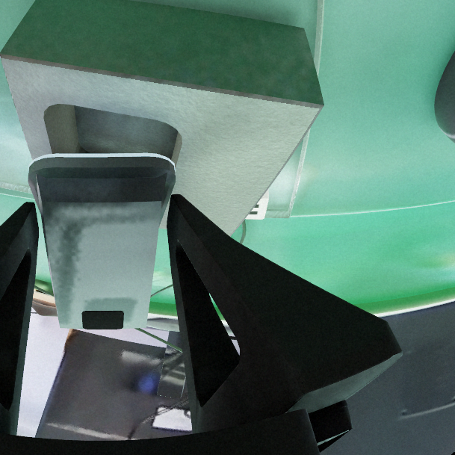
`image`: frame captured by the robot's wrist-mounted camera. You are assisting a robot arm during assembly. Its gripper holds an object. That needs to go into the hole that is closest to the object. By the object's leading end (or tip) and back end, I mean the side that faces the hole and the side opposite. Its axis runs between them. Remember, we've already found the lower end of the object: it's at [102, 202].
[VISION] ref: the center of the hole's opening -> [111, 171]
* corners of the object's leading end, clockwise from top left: [23, 150], [179, 149], [152, 232], [53, 233]
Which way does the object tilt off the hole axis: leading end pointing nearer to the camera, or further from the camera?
further
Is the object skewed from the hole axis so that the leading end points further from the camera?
yes
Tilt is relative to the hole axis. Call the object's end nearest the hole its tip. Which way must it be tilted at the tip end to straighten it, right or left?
right
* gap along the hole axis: 11 mm
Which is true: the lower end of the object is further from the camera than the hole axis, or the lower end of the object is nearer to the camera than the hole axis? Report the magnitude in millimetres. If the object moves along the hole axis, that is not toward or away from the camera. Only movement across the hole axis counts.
further, 3 mm
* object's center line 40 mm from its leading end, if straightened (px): [71, 307]
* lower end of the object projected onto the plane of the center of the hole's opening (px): [109, 175]
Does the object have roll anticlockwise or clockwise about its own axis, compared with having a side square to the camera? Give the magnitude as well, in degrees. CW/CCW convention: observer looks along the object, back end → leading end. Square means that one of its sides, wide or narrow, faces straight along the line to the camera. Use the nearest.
0 deg
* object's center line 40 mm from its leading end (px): [102, 311]
